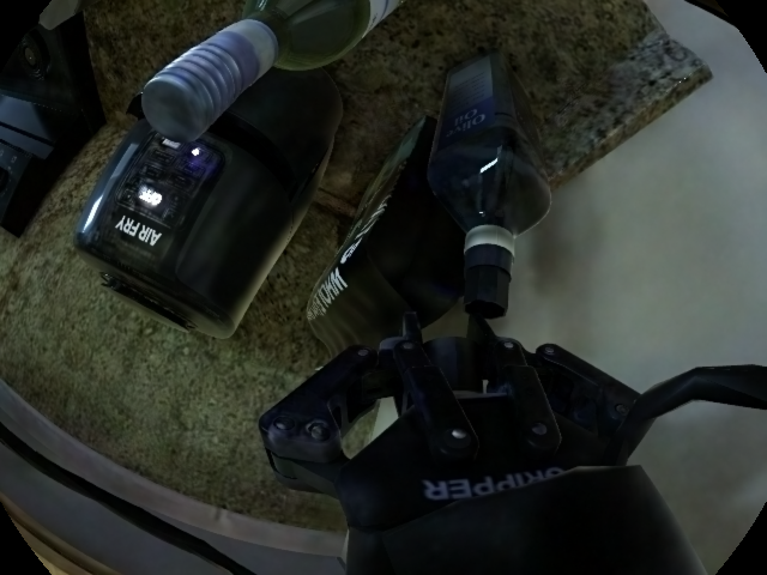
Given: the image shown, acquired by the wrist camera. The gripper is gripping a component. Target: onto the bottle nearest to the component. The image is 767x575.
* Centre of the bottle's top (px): [484, 310]
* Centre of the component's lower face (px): [448, 350]
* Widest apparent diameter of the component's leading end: 63 px
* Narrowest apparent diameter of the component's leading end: 25 px
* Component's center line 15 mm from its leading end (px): [449, 377]
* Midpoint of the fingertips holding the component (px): [442, 326]
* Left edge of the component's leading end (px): [416, 352]
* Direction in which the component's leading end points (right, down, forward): [0.04, -0.81, 0.59]
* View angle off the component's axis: 66 degrees
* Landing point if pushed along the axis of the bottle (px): [455, 302]
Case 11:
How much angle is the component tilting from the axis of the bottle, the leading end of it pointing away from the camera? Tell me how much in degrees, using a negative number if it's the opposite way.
7
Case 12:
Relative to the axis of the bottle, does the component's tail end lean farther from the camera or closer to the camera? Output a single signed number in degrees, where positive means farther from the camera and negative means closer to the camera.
-7
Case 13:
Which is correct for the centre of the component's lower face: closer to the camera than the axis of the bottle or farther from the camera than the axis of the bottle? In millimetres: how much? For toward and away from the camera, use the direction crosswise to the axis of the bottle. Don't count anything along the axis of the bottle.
Closer, 6 mm
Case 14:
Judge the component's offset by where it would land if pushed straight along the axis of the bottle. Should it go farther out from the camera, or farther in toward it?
Farther out from the camera, 6 mm.
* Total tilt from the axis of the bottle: 14 degrees
